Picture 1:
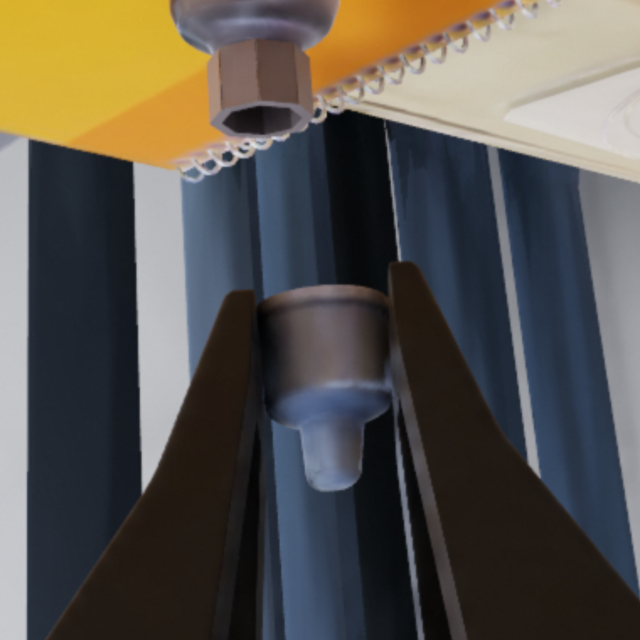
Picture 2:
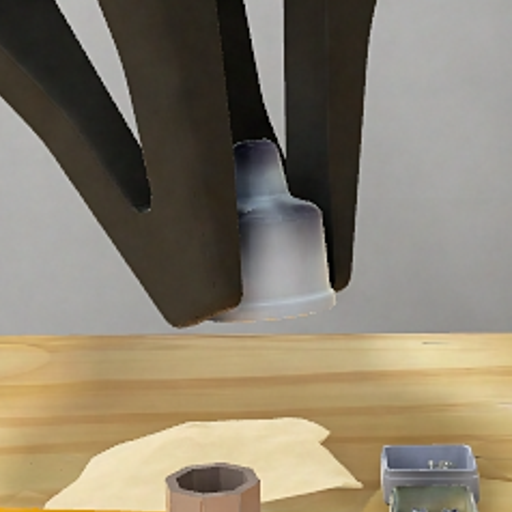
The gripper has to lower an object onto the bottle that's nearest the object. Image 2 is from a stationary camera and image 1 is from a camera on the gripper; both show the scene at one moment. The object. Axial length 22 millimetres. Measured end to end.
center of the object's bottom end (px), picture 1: (321, 308)
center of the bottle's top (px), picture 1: (262, 120)
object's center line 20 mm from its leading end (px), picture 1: (332, 469)
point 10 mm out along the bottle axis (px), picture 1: (267, 196)
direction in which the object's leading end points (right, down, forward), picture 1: [-0.13, -0.88, 0.46]
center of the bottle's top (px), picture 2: (212, 479)
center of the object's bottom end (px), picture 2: (270, 312)
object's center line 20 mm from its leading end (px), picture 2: (253, 157)
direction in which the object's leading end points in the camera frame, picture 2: [0.11, 0.99, 0.03]
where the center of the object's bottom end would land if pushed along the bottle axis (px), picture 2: (275, 483)
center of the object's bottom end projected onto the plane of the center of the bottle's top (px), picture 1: (308, 136)

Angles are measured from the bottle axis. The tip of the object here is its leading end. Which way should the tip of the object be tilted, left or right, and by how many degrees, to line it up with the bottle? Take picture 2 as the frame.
Left, 4.6 degrees

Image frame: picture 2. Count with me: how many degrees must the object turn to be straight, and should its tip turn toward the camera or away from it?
5.9 degrees, away from the camera.

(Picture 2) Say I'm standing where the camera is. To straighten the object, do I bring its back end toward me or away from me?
Toward

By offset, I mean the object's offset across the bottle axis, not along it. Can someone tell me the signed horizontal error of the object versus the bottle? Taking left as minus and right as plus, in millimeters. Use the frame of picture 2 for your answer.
+8.3 mm

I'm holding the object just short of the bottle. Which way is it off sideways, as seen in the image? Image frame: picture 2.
Right.

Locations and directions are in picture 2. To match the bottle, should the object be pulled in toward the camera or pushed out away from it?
Pushed out

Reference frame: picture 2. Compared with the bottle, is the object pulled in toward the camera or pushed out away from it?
Pulled in
